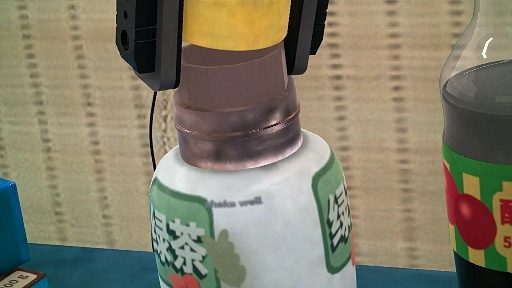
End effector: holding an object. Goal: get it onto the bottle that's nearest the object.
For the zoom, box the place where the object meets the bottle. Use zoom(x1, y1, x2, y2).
zoom(110, 0, 300, 190)
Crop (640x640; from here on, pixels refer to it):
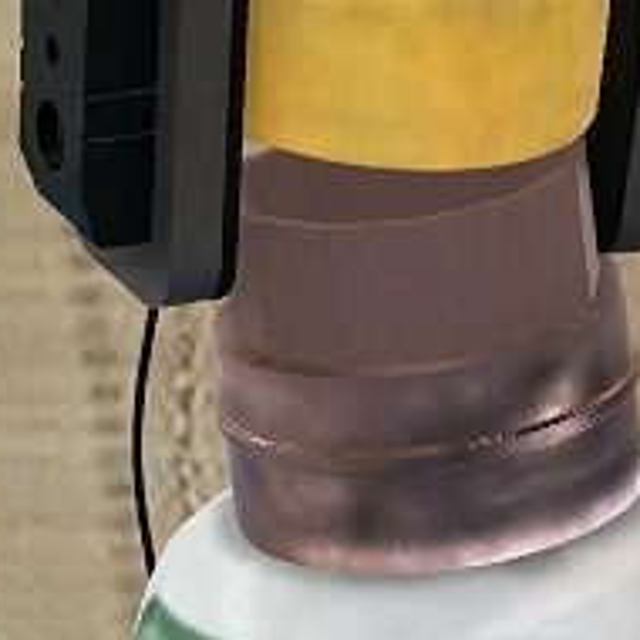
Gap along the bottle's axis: 7.4 mm
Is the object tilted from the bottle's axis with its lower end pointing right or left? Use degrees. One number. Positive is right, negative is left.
-13
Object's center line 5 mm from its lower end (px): [385, 32]
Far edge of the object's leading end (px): [374, 3]
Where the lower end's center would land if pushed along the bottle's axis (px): [389, 158]
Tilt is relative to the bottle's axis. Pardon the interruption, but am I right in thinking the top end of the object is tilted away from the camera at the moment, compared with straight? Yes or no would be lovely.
No
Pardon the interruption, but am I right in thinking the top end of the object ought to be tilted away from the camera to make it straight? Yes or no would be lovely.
Yes
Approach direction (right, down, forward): [0.12, 0.92, 0.37]
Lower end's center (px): [379, 83]
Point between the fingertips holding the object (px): [371, 192]
